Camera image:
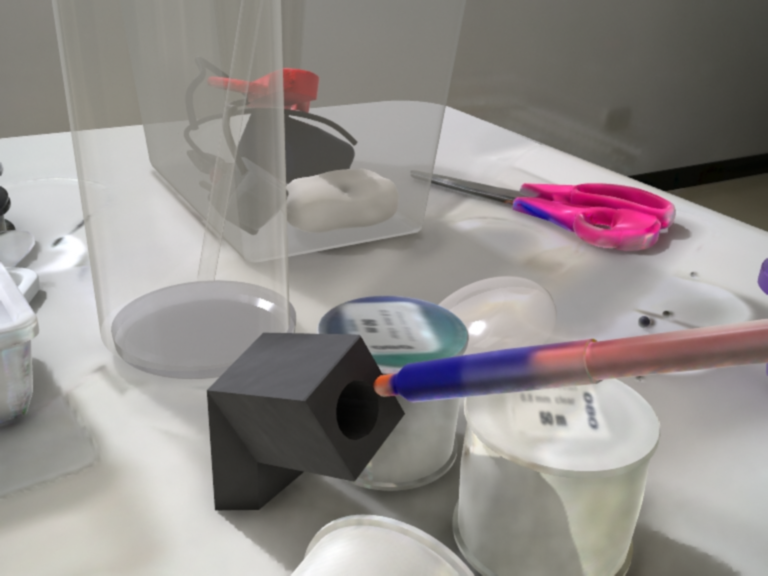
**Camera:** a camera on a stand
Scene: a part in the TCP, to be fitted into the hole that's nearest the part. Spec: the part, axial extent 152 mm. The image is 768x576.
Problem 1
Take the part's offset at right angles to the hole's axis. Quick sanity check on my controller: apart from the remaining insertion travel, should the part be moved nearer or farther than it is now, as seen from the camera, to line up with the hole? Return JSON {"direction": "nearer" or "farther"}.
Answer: {"direction": "nearer"}
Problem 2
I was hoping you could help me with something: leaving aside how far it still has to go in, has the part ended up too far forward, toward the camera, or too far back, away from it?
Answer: back
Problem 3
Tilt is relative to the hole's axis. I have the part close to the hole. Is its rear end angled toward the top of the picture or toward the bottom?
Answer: Top
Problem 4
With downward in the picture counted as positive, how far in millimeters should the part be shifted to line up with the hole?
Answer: +6.6 mm
